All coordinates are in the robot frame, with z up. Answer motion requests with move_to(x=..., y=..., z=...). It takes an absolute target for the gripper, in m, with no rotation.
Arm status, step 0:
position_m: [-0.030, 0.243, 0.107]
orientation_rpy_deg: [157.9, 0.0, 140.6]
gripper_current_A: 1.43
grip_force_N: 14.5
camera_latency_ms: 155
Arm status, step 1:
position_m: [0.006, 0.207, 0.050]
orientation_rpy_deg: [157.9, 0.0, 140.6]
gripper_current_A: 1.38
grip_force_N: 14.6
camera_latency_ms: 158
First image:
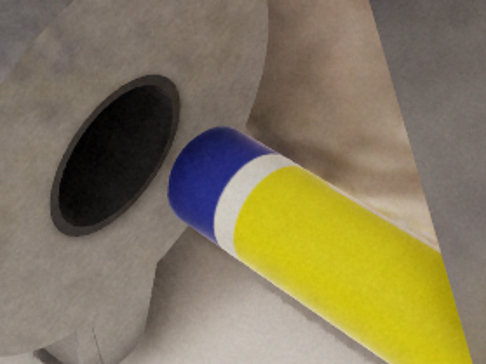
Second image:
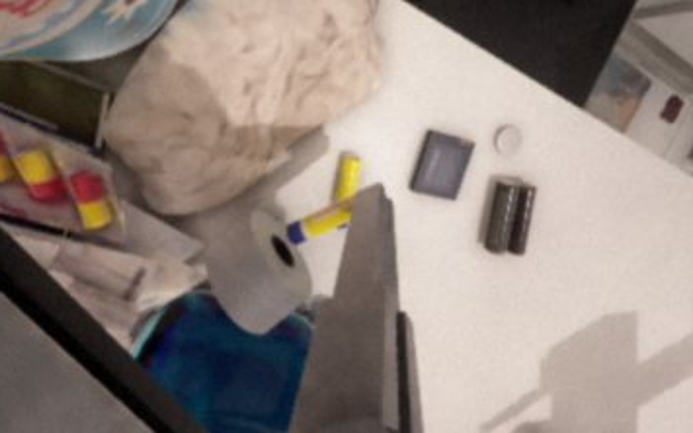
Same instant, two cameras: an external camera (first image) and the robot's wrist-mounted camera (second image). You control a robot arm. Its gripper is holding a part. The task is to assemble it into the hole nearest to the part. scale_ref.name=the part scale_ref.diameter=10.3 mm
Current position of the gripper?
[0.006, 0.207, 0.050]
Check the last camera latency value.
158 ms
